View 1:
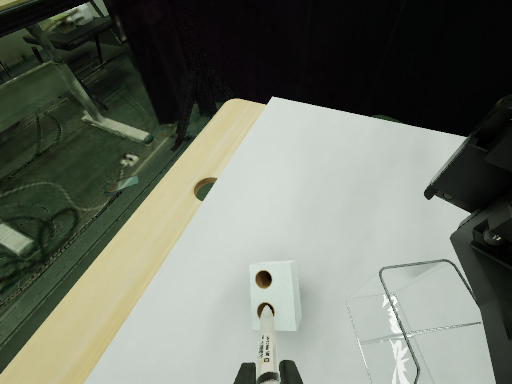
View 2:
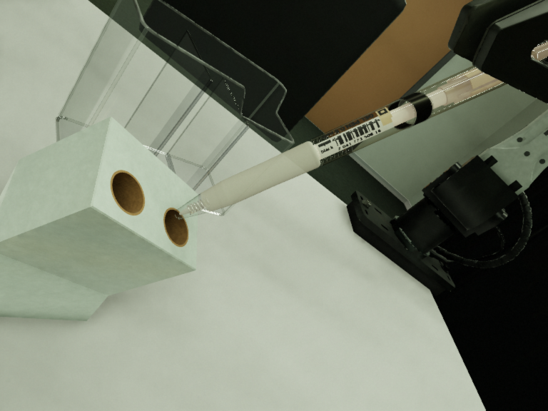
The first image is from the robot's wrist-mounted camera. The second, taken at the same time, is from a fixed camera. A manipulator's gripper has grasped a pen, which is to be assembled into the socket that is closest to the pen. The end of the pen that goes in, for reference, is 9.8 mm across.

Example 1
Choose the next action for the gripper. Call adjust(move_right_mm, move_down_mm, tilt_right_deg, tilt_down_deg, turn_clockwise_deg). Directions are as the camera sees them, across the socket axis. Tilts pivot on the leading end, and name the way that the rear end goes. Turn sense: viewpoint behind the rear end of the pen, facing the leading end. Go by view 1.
adjust(-1.8, 4.3, -13, -7, 0)

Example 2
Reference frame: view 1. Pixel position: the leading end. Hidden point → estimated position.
(266, 307)

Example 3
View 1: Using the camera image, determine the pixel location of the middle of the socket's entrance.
(265, 312)

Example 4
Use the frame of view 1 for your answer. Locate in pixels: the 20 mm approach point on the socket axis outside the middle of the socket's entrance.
(259, 318)

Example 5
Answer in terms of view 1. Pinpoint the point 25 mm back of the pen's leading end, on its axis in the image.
(267, 320)

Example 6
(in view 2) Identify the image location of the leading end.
(176, 215)

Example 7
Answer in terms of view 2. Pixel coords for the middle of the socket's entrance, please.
(176, 227)

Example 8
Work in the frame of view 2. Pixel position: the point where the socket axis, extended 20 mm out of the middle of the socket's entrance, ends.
(221, 211)

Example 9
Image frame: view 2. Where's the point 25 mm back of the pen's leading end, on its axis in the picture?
(236, 188)

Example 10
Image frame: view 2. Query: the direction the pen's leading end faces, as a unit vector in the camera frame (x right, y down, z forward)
[-0.91, 0.40, 0.06]

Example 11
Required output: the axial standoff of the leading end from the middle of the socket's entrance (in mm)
2.8

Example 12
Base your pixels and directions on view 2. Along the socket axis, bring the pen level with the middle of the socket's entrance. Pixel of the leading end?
(170, 217)

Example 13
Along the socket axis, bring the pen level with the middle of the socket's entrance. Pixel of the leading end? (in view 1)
(267, 306)
